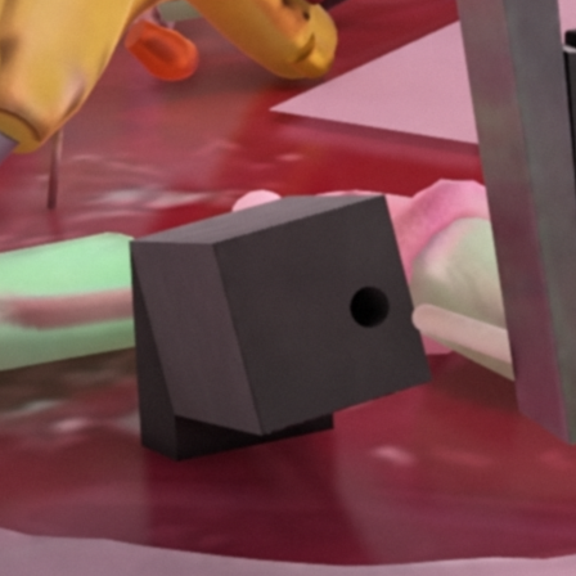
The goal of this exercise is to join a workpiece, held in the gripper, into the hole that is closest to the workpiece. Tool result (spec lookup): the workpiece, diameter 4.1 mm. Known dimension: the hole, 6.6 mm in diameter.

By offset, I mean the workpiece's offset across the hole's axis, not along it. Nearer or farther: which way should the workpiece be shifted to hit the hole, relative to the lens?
Nearer

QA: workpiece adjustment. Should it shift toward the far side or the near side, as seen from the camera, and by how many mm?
Near side, 2 mm

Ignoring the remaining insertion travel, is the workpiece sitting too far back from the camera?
Yes.

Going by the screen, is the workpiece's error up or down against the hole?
The error is down on the screen.

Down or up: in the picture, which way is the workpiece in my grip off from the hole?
down

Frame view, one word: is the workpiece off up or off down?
down

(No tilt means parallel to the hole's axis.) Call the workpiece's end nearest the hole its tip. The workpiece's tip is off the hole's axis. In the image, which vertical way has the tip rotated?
Up

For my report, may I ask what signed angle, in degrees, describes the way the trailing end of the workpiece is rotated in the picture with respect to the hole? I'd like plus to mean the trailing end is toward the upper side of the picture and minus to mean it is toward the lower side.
-4°

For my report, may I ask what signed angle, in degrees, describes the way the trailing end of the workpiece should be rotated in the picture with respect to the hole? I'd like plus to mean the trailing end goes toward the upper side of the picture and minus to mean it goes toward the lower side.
+4°

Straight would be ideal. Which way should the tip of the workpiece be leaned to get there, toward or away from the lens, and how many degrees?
Toward the lens, 5°
